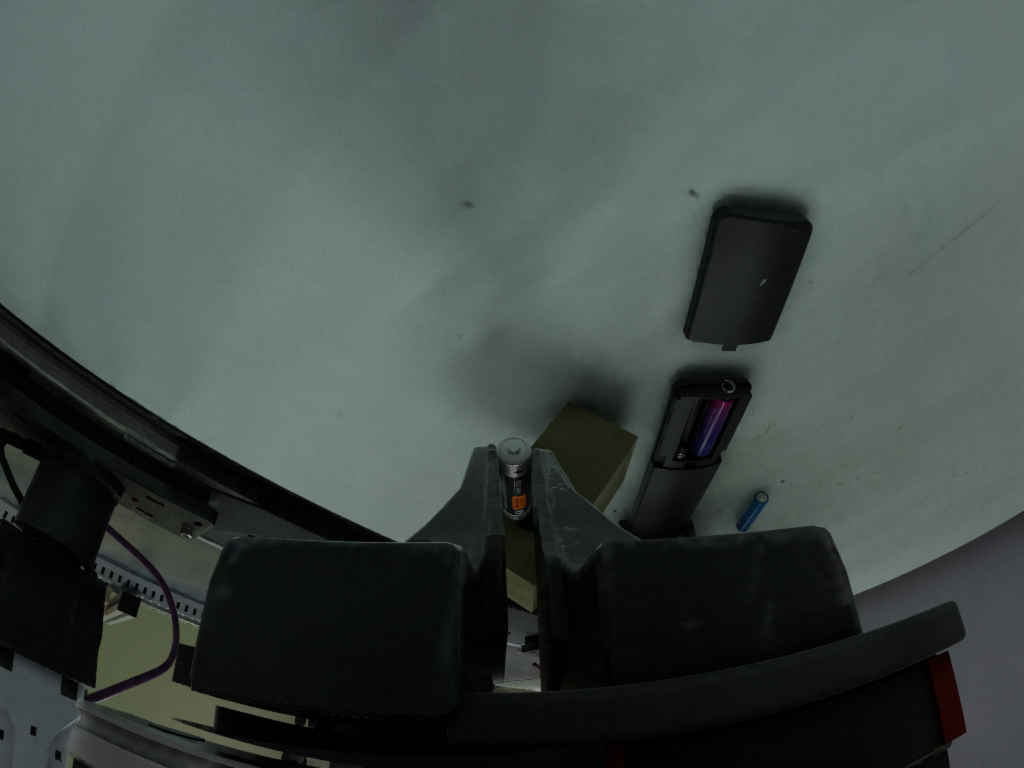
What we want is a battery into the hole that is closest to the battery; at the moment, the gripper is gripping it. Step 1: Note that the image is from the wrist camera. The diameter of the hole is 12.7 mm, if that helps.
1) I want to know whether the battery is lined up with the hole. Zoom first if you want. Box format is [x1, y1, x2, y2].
[460, 440, 570, 550]
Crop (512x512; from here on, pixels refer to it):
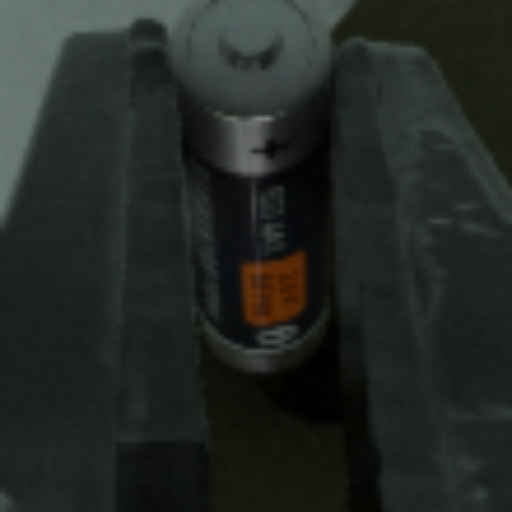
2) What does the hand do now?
Swing the battery's tail end 4° away from the camera, pivoting on its leading end. Shift the battery 5.0 mm right. Then push it straight in.
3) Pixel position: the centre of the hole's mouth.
[327, 352]
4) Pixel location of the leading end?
[263, 316]
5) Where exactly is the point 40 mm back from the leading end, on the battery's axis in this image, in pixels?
[251, 64]
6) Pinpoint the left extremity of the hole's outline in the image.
[248, 351]
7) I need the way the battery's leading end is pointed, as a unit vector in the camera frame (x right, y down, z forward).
[0.03, 0.61, 0.79]
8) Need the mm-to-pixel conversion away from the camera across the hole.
11.0
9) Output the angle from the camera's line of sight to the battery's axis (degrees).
23°
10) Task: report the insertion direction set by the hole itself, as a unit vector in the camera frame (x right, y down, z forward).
[0.02, 0.67, 0.74]
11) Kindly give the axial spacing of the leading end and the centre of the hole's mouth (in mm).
6.9 mm
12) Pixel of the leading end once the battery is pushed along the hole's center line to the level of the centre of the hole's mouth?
[264, 355]
